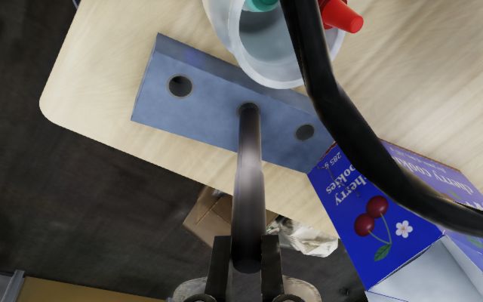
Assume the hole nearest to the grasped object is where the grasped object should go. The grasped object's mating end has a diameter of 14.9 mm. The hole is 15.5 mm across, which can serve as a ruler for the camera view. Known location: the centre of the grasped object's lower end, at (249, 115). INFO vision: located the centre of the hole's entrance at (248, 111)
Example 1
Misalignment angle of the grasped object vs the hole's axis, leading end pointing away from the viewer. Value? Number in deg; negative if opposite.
3

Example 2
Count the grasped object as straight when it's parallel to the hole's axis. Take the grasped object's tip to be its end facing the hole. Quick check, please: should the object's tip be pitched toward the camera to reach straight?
Yes
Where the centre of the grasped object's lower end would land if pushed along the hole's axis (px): (248, 111)
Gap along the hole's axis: 5.5 mm
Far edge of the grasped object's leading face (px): (252, 124)
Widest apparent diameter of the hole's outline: 21 px
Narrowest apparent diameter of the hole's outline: 18 px
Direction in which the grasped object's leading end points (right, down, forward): [0.02, -0.63, 0.78]
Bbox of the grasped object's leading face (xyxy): [239, 106, 259, 124]
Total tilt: 10 deg
